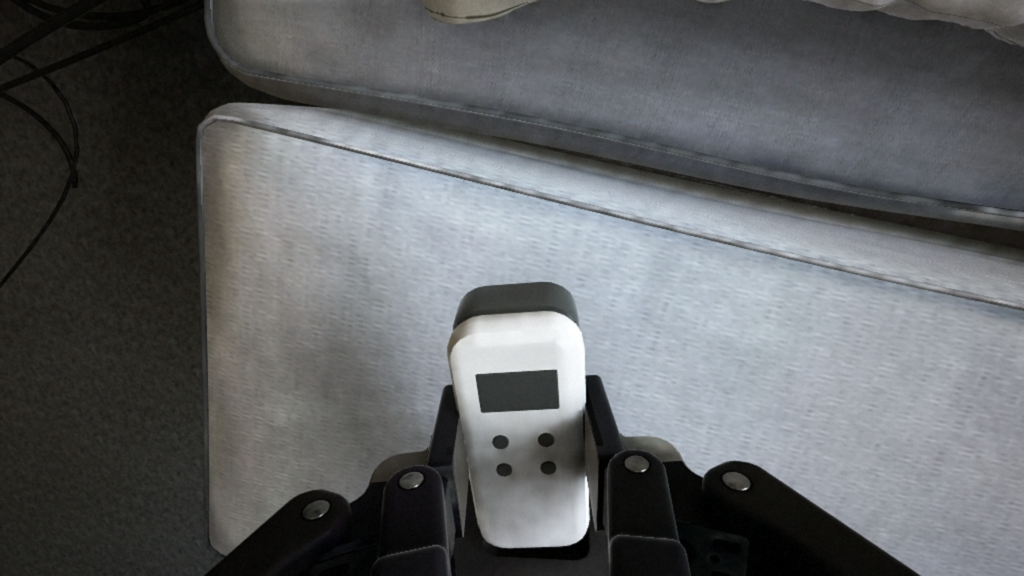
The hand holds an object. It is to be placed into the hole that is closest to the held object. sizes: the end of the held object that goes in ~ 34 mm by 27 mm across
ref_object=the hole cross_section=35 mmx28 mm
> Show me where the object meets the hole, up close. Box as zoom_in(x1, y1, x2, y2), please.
zoom_in(320, 176, 720, 576)
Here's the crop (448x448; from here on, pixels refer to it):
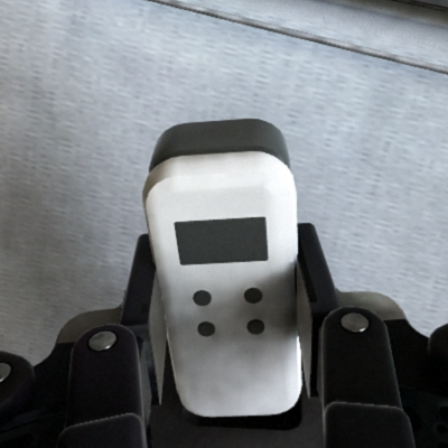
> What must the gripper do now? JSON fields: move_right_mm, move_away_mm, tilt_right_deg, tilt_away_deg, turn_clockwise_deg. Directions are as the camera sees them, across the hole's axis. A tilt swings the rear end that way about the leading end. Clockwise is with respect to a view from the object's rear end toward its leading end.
{"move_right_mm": 0.7, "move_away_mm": 3.0, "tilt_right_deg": 0, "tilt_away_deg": -5, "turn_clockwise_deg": 5}
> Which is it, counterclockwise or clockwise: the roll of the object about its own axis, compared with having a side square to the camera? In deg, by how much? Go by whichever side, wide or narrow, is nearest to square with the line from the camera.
Clockwise, 4°
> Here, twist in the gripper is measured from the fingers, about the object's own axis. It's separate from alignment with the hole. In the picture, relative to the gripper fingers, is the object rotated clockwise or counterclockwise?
It's rotated clockwise.
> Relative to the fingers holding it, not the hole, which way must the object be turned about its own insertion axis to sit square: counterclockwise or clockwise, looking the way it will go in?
Counterclockwise
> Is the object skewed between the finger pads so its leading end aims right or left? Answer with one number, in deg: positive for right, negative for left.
+1
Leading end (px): [240, 379]
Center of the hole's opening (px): [243, 382]
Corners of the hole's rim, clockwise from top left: [193, 341], [299, 344], [303, 431], [180, 425]
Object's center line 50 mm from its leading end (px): [226, 244]
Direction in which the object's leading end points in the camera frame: [0.09, 0.89, 0.44]
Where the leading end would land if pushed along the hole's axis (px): [242, 391]
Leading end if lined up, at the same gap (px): [242, 369]
